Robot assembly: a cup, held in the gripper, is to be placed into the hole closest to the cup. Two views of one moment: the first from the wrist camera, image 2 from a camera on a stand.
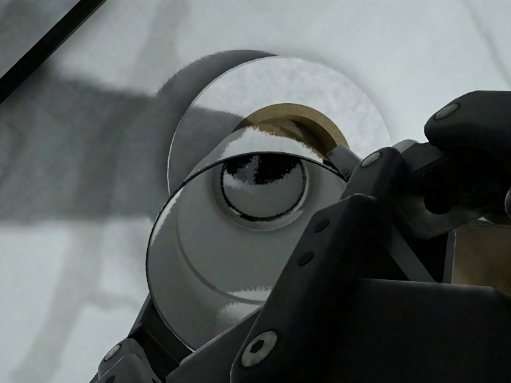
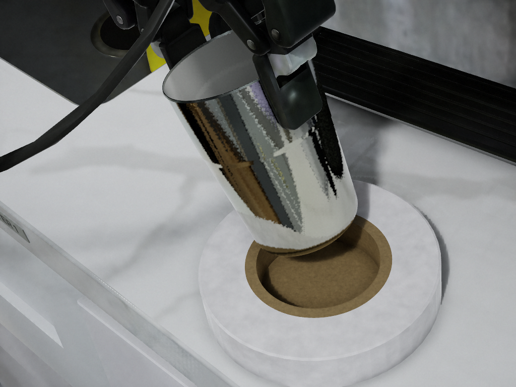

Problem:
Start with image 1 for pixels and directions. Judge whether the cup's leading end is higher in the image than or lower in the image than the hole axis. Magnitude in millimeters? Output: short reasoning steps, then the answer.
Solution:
Leading end at [262, 177], hole at [287, 175]
Gap along the axis ≈ 8.9 mm
Pushed straight in, it lands at [258, 177]
Its miss has a component of 2.3 px toward the bottom of the picture
Scale that way ≈ 1.98 px/mm
Offset = 2.3 / 1.98 = 1.2 mm
Answer: 1.2 mm lower
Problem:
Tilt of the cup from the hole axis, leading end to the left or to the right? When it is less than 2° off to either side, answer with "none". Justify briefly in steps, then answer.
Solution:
Leading end at [262, 177]
50 mm back along its center line: [265, 214]
If it were straight, that would be at [292, 181]
The difference has a component of 25.7 px to the left
At about 2.55 px/mm, that's 25.7 / 2.55 = 10.1 mm
Its rear end leans asin(10.1 / 50) = 12° that way, so its leading end points to the right
Answer: right
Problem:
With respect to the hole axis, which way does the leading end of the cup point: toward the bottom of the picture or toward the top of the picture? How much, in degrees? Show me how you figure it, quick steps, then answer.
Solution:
Leading end at [262, 177]
50 mm back along its center line: [265, 214]
If it were straight, that would be at [292, 181]
The difference has a component of 32.9 px toward the bottom of the picture
At about 2.63 px/mm, that's 32.9 / 2.63 = 12.5 mm
Its rear end leans asin(12.5 / 50) = 14° that way, so its leading end points toward the top of the picture
Answer: 14° up
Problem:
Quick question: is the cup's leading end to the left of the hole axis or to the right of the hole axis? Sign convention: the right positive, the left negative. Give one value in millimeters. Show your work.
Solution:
Leading end at [262, 177], hole at [287, 175]
Gap along the axis ≈ 8.9 mm
Pushed straight in, it lands at [258, 177]
Its miss has a component of 29.0 px to the left
Scale that way ≈ 1.92 px/mm
Offset = 29.0 / 1.92 = 15.1 mm
Answer: -15.1
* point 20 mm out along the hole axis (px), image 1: [299, 175]
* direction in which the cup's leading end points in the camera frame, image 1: [0.00, -0.30, 0.95]
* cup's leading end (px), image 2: [309, 226]
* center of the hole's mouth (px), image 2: [317, 260]
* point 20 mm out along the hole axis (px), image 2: [313, 232]
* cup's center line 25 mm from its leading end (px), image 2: [291, 187]
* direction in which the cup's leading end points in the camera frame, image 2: [0.39, 0.77, 0.50]
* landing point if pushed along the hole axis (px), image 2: [311, 238]
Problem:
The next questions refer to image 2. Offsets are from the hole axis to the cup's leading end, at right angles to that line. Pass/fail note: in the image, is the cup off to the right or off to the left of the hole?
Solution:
Off to the left
